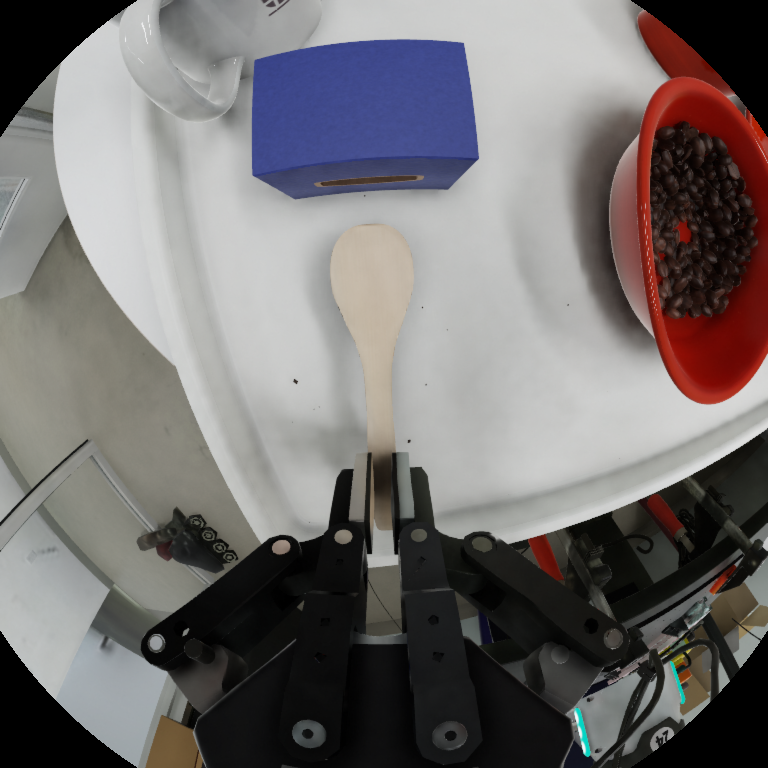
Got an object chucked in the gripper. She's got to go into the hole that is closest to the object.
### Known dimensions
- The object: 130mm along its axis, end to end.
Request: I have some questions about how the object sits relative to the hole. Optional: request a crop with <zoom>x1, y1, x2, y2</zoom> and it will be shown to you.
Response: <zoom>210, 20, 640, 450</zoom>
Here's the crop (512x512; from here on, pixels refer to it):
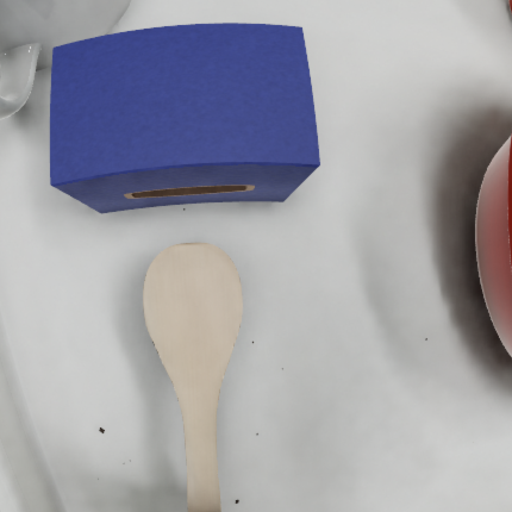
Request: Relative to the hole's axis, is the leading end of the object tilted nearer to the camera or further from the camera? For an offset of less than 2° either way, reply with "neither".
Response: Further
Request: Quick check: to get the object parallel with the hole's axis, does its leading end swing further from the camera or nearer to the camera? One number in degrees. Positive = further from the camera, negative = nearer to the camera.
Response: -7
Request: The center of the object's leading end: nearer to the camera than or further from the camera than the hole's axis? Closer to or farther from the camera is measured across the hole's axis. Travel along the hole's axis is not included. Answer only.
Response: Nearer
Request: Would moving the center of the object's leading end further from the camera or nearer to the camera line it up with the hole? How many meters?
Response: Further, 0.0046 m
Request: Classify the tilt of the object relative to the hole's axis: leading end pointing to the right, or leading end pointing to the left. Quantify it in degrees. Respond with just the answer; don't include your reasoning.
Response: 0°
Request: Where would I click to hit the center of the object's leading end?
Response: (190, 242)
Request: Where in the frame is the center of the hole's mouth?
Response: (189, 191)
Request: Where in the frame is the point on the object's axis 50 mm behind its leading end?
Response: (198, 405)
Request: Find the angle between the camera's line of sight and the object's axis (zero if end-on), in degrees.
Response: 76°
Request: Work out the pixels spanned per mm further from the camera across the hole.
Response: 0.7
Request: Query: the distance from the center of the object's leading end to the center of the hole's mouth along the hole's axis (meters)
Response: 0.0177 m
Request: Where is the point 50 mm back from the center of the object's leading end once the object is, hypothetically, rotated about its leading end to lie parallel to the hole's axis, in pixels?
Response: (199, 399)
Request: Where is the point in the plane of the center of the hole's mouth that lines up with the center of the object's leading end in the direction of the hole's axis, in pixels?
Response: (186, 187)
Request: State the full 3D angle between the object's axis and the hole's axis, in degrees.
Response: 7°
